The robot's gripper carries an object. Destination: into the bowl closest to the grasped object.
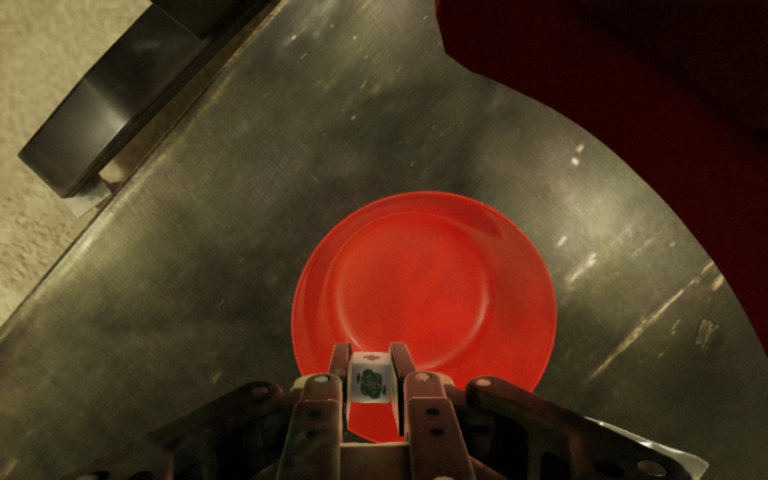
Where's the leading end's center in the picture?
x=370, y=369
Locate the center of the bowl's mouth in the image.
x=425, y=327
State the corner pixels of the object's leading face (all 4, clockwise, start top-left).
x=353, y=350, x=389, y=351, x=387, y=387, x=351, y=387
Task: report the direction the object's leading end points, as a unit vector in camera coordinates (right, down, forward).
[-0.05, -0.05, 1.00]
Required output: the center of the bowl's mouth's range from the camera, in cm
18.3 cm
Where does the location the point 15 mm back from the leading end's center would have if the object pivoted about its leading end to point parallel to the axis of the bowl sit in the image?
x=371, y=387
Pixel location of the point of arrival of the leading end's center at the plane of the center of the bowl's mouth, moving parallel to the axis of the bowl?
x=370, y=365
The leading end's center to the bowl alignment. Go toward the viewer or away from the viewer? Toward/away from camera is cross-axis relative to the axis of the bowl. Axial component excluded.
Toward
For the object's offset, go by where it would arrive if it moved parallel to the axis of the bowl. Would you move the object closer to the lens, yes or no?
Yes
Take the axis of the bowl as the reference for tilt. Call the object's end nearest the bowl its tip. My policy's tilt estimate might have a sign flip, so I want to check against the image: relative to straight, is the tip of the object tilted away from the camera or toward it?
The tip is tilted away from the camera.
